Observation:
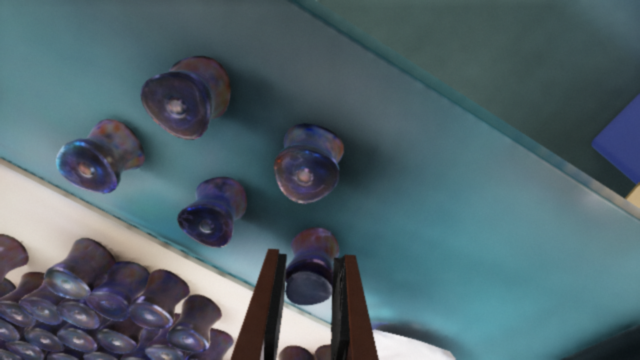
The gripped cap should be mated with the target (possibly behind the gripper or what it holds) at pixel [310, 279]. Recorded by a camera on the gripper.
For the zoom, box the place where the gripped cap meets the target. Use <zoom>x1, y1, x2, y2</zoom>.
<zoom>240, 240, 340, 340</zoom>
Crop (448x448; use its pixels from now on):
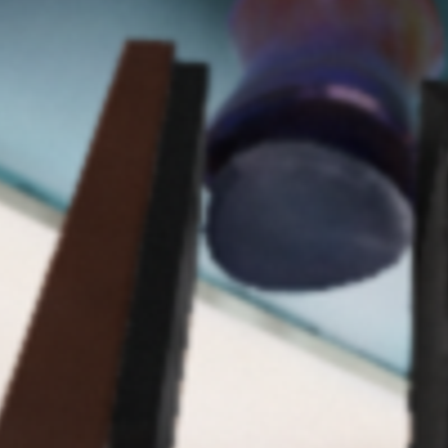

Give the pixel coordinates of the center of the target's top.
(315,175)

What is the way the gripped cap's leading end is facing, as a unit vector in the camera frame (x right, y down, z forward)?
[0.02, -0.50, 0.87]

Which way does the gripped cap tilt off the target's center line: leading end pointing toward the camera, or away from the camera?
Away

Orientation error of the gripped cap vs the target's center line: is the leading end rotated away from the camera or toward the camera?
Away

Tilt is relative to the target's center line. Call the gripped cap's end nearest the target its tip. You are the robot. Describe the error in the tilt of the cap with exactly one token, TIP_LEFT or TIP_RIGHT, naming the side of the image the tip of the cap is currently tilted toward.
TIP_LEFT

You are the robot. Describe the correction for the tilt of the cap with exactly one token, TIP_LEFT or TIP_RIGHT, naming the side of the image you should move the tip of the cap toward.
TIP_RIGHT

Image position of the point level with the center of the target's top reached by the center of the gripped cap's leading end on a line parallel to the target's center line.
(311,176)

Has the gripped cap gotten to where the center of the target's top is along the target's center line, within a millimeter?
No

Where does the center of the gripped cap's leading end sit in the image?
(304,215)
